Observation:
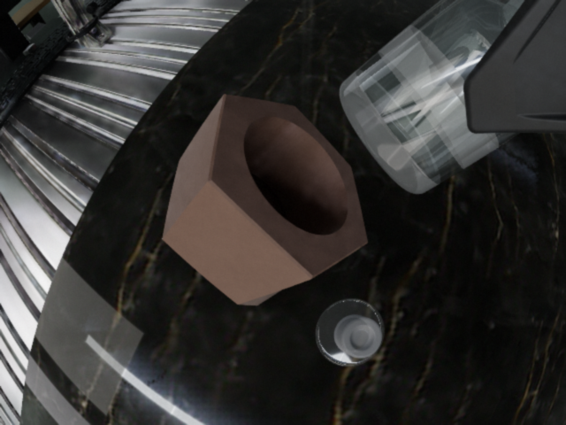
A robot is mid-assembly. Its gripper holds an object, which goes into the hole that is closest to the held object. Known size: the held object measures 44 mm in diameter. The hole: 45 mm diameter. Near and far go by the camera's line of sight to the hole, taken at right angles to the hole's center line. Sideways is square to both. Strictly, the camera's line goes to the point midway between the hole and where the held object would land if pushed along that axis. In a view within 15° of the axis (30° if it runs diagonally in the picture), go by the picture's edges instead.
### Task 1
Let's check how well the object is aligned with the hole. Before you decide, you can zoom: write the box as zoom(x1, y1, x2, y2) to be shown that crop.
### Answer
zoom(190, 20, 520, 350)
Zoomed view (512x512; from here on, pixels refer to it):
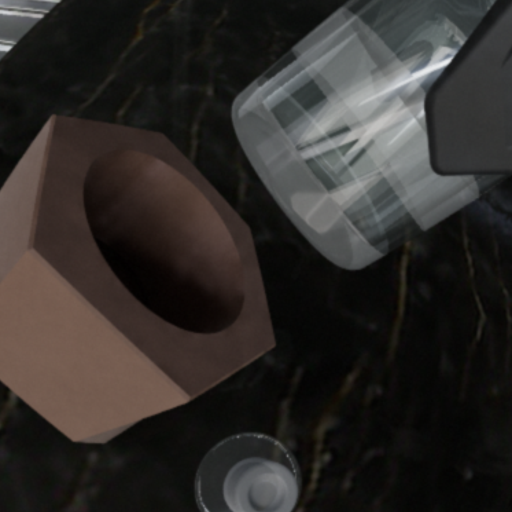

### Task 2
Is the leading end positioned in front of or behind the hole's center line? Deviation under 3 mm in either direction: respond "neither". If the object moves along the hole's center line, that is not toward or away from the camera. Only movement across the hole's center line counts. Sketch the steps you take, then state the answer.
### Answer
Leading end at [296, 184], hole at [174, 233]
Gap along the axis ≈ 23.9 mm
Pushed straight in, it lands at [216, 240]
Its miss has a component of 30.0 px away from the viewer
Scale that way ≈ 2.24 px/mm
Offset = 30.0 / 2.24 = 13.4 mm
Answer: behind

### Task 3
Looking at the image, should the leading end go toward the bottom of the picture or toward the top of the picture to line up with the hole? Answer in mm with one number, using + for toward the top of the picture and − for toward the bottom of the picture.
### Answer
+6.7

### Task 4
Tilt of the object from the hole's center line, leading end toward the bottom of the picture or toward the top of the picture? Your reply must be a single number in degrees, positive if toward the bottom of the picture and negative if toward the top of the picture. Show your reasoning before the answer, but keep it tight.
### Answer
Leading end at [296, 184]
30 mm back along its center line: [410, 101]
If it were straight, that would be at [412, 104]
The difference has a component of 3.2 px toward the top of the picture
At about 5.28 px/mm, that's 3.2 / 5.28 = 0.6 mm
Its tail end leans asin(0.6 / 30) = 1° that way, so its leading end points toward the bottom of the picture
Answer: +1
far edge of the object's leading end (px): [311, 170]
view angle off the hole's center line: 58 degrees
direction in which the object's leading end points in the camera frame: [-0.62, 0.44, 0.65]
